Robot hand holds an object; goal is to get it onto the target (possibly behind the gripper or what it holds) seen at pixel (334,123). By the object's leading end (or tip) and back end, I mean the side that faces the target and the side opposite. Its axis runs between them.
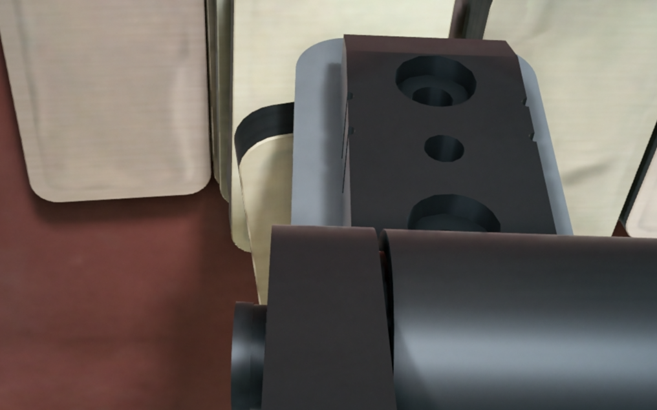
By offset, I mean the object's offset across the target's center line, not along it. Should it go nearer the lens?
No

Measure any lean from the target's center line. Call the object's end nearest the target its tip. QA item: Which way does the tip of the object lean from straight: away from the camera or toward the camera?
The tip leans 6° toward the camera.

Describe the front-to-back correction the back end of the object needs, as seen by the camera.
Leaning toward the camera

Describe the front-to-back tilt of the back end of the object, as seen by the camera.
Leaning away from the camera

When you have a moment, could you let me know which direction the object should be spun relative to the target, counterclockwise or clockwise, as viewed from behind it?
Clockwise

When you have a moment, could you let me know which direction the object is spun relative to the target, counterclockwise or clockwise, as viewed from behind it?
Counterclockwise

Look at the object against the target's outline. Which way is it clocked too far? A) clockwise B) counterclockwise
B
